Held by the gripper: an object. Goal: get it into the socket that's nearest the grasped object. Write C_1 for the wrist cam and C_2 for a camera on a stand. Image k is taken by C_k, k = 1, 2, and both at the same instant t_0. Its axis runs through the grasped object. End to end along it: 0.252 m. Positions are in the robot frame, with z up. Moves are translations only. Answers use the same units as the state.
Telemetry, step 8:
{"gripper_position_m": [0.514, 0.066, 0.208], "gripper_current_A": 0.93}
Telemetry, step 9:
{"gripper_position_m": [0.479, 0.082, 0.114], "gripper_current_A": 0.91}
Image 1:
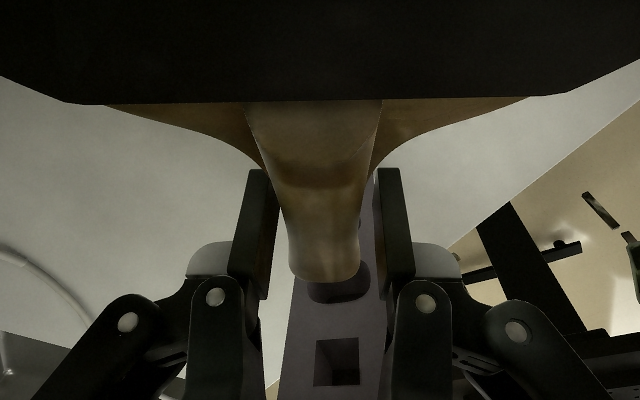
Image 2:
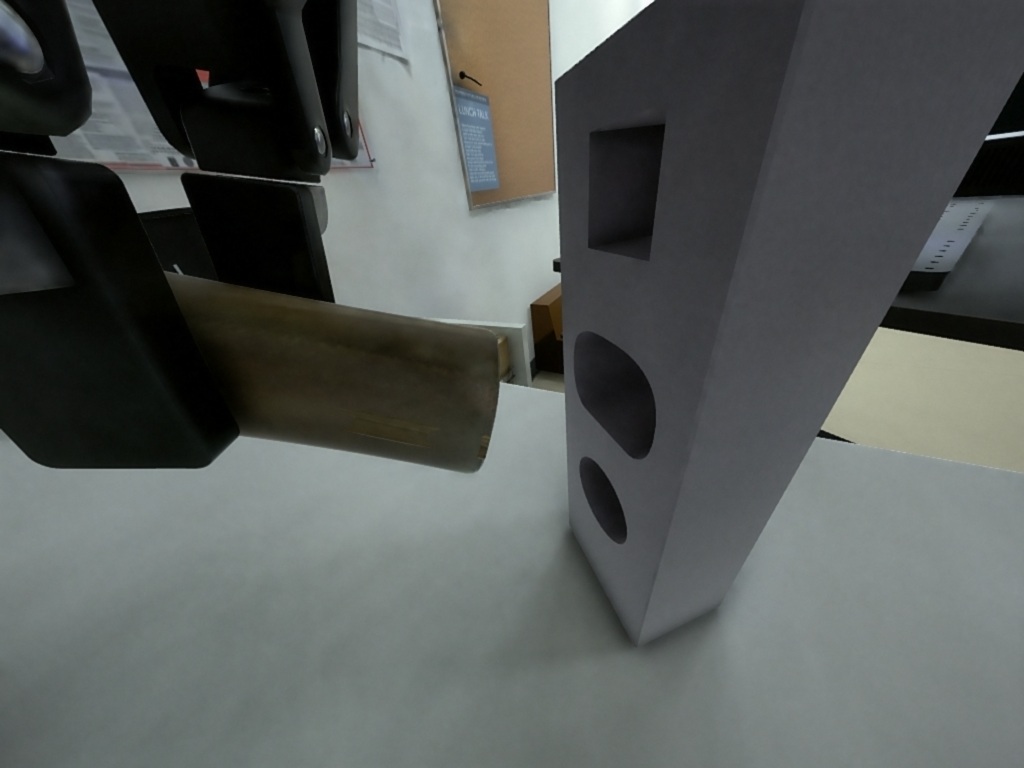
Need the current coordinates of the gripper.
[0.479, 0.082, 0.114]
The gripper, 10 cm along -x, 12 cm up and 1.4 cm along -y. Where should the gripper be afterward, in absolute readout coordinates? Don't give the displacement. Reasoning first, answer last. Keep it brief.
Now at [0.479, 0.082, 0.114]
Move by [-0.100, -0.014, 0.120]
x: 0.479 - 0.100 = 0.379
y: 0.082 - 0.014 = 0.068
z: 0.114 + 0.120 = 0.234
Answer: [0.379, 0.068, 0.234]
